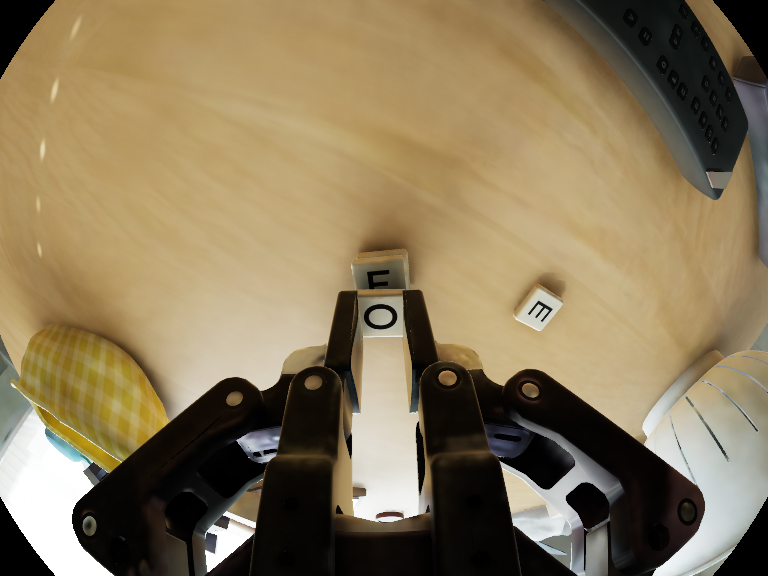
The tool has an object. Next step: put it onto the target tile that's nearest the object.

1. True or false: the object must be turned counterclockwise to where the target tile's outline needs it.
True

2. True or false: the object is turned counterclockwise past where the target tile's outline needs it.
False

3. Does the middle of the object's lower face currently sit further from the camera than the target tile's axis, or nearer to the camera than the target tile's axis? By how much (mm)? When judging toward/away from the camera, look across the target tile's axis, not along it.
8 mm further

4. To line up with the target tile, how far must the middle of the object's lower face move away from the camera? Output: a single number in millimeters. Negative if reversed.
-8

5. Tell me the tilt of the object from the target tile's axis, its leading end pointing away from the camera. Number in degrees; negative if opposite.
1

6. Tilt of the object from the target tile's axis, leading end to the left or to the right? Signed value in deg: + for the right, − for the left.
0

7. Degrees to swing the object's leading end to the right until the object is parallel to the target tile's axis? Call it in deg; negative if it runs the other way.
0

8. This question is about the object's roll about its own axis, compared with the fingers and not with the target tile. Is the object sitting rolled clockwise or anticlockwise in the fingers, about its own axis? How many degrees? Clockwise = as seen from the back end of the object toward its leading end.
1 degree clockwise
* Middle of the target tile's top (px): [380, 284]
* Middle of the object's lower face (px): [380, 310]
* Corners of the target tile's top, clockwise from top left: [350, 263], [404, 258], [407, 303], [357, 308]
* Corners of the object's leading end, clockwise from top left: [353, 288], [407, 287], [405, 330], [356, 331]
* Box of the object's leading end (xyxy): [353, 287, 407, 331]
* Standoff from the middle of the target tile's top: 4 mm
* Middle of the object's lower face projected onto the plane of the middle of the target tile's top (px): [380, 304]
